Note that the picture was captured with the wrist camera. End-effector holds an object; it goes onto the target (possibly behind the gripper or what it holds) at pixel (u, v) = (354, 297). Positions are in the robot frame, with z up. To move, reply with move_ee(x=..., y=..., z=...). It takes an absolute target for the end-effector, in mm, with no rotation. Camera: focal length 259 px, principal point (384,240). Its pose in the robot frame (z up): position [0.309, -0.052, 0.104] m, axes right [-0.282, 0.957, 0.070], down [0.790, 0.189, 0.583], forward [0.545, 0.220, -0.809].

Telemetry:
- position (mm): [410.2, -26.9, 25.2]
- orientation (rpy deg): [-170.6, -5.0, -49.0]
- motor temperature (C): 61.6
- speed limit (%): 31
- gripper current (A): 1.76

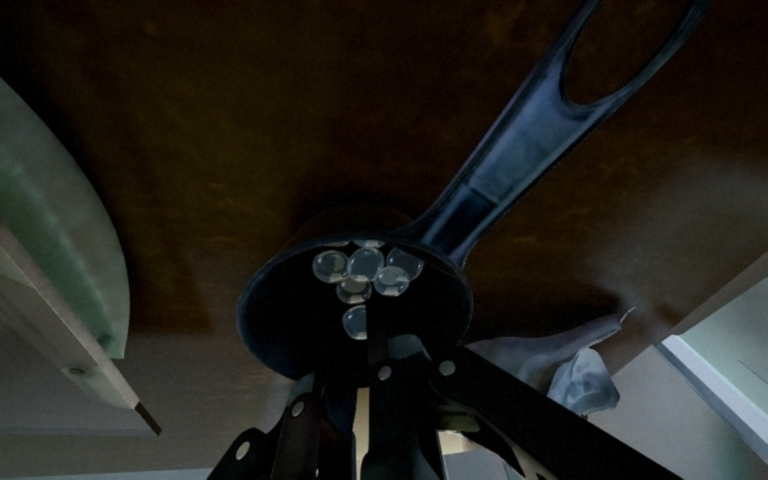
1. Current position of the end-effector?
[410.2, -26.9, 25.2]

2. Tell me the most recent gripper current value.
1.76 A

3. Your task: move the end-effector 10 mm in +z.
move_ee(x=410.2, y=-26.9, z=35.2)
